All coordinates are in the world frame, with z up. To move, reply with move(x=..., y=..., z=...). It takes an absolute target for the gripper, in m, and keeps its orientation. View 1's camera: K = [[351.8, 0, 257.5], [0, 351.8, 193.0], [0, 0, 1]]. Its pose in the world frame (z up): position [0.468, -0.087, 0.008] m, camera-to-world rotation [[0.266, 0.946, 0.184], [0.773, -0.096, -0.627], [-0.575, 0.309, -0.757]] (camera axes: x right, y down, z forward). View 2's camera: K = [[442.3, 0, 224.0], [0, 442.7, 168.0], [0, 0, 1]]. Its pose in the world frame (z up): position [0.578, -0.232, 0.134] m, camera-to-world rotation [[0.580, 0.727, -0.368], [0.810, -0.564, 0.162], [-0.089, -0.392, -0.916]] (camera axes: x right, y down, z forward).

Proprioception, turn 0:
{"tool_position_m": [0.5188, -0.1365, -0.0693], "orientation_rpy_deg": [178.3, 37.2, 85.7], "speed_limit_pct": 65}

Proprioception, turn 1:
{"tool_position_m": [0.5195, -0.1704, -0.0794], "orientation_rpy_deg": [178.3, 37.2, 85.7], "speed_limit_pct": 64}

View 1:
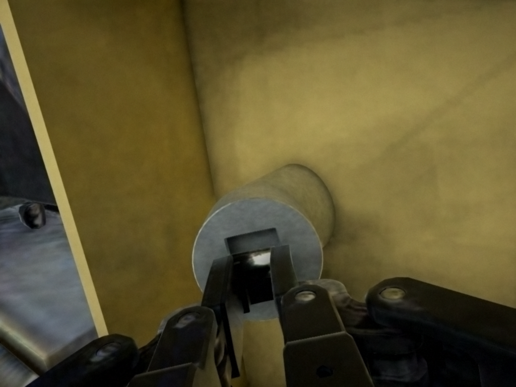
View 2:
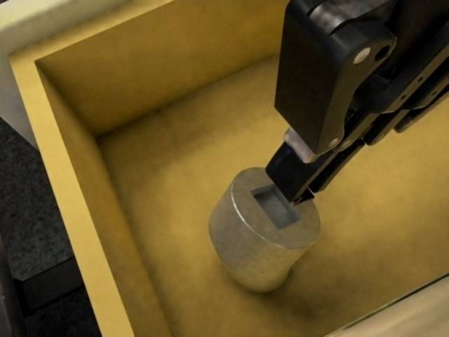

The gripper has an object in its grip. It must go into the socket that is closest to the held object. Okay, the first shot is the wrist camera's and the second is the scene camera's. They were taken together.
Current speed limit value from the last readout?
64%
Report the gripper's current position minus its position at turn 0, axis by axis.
[0.0007, -0.0339, -0.0101]
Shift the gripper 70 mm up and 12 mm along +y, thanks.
move(x=0.5195, y=-0.1584, z=-0.0094)
